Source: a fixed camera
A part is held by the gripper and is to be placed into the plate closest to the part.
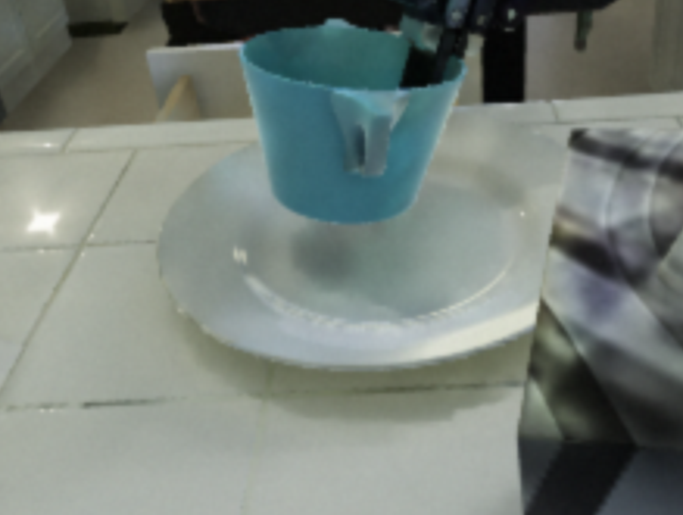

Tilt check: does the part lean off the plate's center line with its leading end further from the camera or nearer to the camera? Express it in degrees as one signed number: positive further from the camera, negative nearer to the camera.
-6
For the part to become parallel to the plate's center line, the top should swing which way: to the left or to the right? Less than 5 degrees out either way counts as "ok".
left
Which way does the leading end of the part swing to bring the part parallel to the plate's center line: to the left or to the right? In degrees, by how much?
9 degrees right
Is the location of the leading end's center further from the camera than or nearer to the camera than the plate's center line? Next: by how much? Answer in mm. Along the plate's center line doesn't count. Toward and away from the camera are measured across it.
Hard to tell from this view: somewhere between 8 mm nearer and 4 mm further. A closer look or another angle would help.
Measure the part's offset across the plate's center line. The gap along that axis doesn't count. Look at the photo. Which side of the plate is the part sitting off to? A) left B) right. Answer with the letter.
A
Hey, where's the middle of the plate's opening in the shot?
(382, 207)
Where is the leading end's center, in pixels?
(343, 193)
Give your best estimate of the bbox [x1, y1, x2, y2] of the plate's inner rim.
[168, 114, 600, 355]
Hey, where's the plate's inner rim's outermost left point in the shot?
(169, 230)
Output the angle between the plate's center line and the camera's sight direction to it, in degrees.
57
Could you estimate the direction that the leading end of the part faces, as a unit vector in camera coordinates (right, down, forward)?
[-0.09, 0.91, 0.41]
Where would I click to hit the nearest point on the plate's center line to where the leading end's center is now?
(380, 187)
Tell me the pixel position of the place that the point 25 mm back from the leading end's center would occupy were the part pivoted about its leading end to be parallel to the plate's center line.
(338, 145)
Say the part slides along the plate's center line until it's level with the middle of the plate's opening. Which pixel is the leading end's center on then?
(346, 213)
